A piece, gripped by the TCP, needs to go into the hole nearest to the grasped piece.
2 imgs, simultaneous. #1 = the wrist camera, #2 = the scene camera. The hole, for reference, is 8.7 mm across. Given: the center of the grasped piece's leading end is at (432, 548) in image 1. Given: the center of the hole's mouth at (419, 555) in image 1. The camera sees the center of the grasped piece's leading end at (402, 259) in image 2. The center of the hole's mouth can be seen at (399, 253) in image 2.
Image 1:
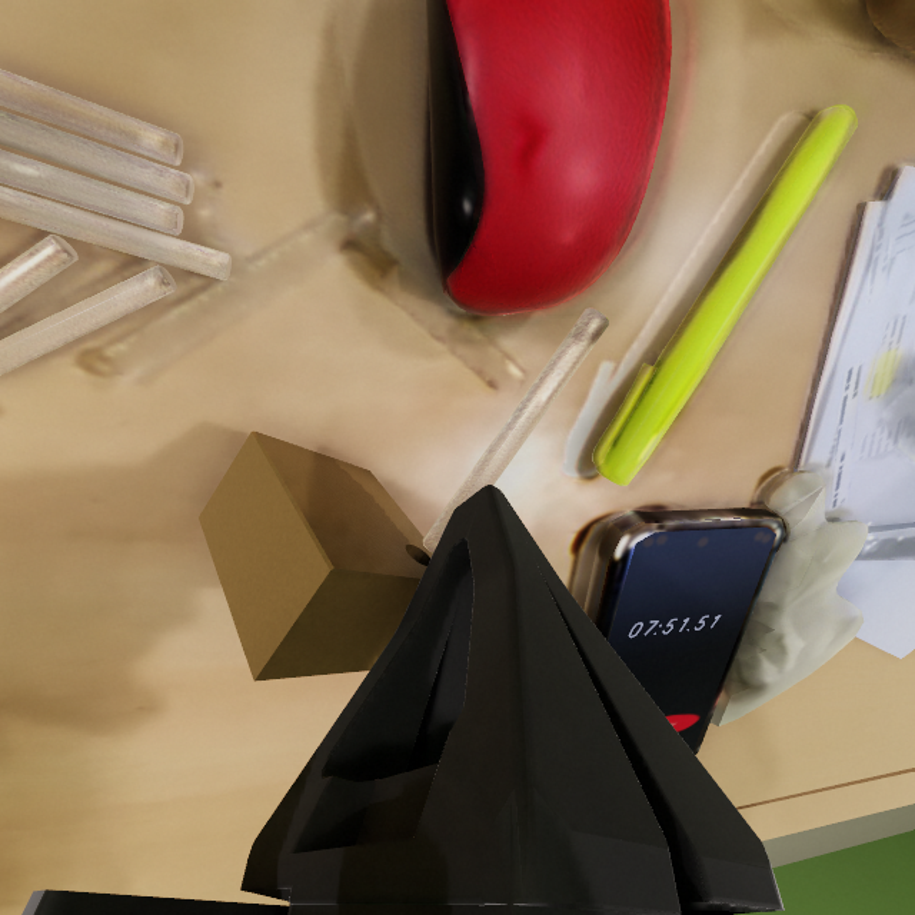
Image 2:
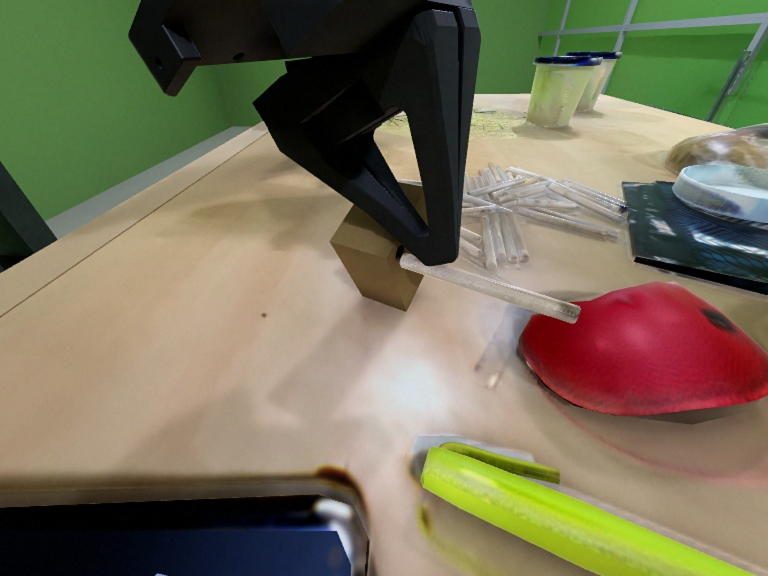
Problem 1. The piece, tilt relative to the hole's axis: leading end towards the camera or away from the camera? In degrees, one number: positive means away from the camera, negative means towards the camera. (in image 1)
-1
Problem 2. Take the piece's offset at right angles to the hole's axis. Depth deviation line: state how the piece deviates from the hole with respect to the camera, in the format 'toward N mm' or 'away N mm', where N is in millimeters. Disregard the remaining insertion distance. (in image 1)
away 2.0 mm
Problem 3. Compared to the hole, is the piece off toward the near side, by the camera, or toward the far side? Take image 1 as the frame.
Toward the far side, 2.0 mm.
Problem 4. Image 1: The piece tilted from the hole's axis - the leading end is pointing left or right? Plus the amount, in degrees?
Right, 1°
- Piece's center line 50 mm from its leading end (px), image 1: (544, 390)
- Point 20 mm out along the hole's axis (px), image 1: (463, 494)
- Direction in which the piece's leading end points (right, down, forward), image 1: [-0.57, 0.81, 0.14]
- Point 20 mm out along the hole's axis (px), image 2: (440, 265)
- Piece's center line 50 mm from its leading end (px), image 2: (515, 295)
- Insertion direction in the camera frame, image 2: [-0.87, -0.30, 0.39]
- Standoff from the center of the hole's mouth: 2.8 mm
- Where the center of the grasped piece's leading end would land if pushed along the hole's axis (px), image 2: (397, 258)
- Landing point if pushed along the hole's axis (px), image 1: (426, 556)
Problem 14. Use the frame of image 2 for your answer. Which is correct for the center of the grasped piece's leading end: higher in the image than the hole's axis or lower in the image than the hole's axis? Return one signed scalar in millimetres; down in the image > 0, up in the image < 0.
+2.2
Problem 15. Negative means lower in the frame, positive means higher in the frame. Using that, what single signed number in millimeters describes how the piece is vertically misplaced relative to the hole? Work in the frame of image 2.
-2.2 mm
